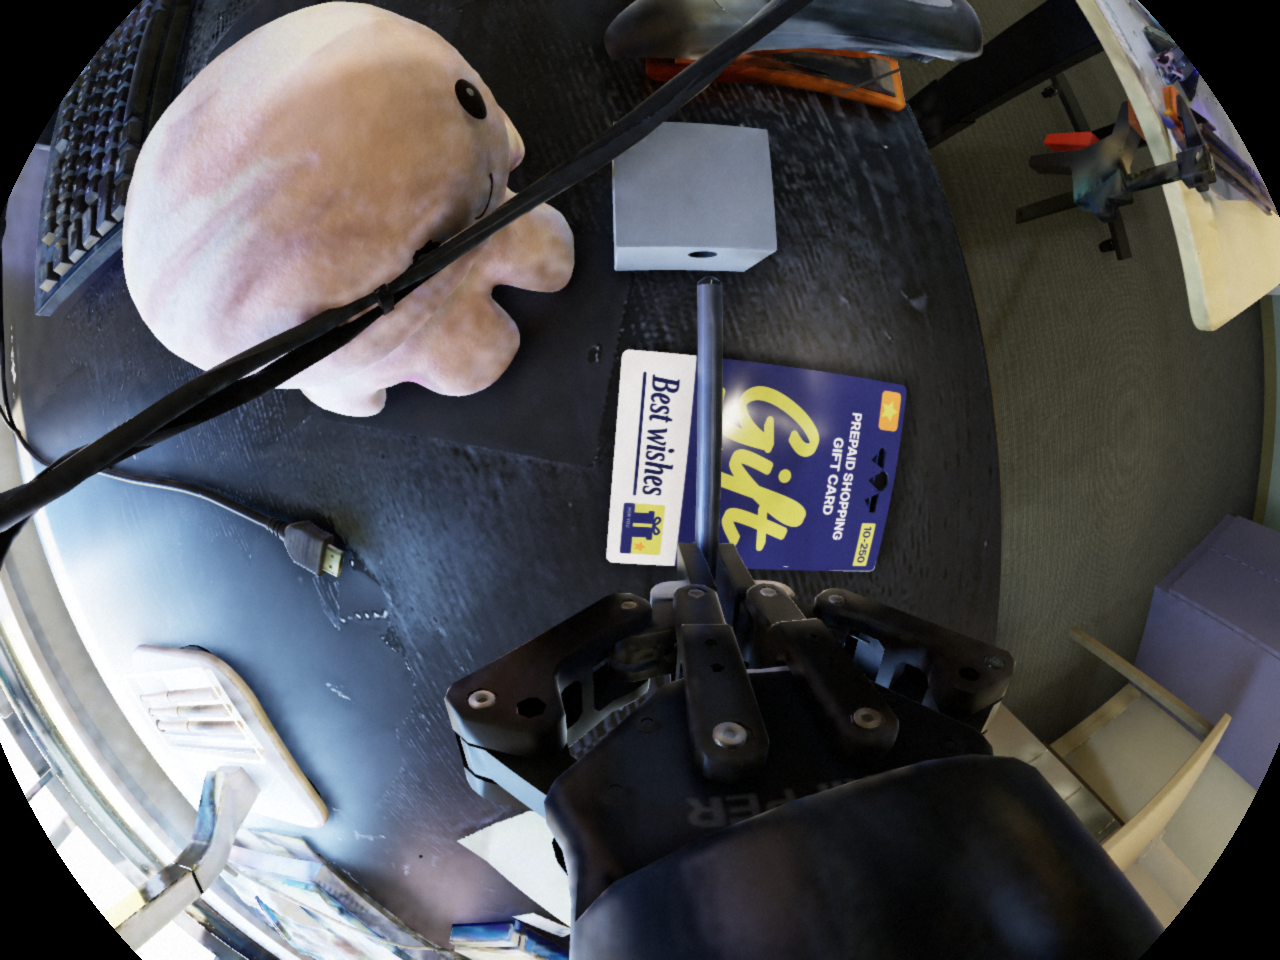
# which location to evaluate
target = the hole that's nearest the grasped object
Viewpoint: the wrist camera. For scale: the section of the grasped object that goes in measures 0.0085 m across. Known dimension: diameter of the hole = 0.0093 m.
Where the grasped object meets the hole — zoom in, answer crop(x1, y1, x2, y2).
crop(620, 220, 770, 370)
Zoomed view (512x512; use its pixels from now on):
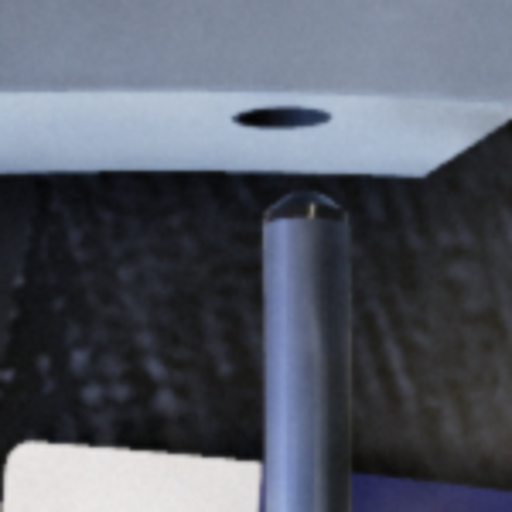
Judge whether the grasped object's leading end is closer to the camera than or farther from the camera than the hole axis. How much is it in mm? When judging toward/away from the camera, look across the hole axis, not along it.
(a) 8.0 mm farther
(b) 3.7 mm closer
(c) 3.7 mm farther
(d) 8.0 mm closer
d
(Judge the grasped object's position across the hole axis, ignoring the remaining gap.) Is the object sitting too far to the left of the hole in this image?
No
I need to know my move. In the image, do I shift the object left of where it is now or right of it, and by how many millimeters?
Left of it, 2.1 mm
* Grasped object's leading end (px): (305, 192)
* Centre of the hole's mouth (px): (281, 118)
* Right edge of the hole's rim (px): (326, 117)
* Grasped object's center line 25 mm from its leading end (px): (308, 438)
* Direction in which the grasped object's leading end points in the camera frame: [0.00, -0.99, -0.16]
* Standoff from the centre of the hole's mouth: 9.6 mm
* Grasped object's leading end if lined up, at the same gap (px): (284, 206)
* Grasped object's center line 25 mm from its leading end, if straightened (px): (313, 439)
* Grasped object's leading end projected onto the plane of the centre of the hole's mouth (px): (301, 100)
